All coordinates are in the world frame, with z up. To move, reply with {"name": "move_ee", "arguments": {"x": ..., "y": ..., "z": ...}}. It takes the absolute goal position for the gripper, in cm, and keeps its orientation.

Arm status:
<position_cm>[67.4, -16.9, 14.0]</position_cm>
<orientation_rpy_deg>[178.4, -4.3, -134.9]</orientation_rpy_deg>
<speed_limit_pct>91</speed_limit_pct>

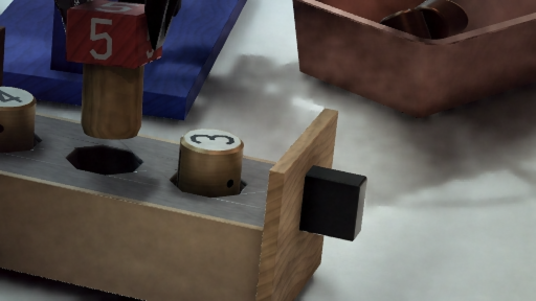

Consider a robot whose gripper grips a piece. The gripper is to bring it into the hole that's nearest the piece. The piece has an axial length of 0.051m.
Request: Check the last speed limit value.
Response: 91%

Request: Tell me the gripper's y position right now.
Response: -16.9 cm
